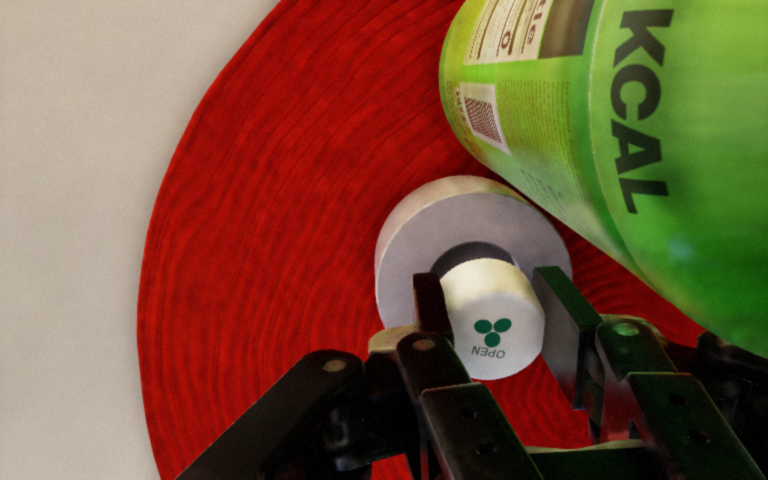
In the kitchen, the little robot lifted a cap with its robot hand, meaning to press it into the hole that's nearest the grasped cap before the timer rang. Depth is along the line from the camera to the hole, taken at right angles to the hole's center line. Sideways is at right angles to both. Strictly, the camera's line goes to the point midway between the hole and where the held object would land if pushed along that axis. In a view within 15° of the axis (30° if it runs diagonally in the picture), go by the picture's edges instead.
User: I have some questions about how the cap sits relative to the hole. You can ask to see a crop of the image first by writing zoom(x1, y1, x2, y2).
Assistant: zoom(350, 180, 560, 390)
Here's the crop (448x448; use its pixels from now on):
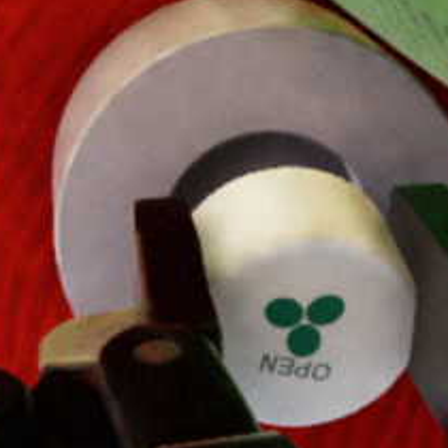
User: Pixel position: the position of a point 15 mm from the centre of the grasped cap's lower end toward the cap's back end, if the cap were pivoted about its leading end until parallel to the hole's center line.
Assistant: (300, 304)
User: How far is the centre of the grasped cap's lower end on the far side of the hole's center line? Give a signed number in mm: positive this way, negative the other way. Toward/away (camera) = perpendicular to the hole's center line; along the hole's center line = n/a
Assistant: -2
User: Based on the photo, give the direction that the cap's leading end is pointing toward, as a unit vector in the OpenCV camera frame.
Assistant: [-0.04, -0.44, 0.90]
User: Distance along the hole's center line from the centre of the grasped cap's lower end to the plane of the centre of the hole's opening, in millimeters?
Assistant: 17 mm
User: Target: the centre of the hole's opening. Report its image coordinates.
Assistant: (265, 231)
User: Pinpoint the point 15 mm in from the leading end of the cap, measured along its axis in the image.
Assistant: (300, 324)
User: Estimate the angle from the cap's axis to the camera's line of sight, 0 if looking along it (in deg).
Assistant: 34°
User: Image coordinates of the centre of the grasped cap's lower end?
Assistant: (279, 261)
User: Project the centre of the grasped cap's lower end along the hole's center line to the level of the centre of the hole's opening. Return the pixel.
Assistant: (258, 219)
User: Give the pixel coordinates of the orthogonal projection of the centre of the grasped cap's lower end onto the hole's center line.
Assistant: (286, 274)
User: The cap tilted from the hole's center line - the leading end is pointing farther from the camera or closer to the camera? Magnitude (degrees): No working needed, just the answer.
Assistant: Closer, 10°
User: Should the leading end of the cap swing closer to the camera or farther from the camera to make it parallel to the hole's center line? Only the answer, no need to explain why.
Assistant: Farther
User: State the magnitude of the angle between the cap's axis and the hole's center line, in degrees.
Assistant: 11°
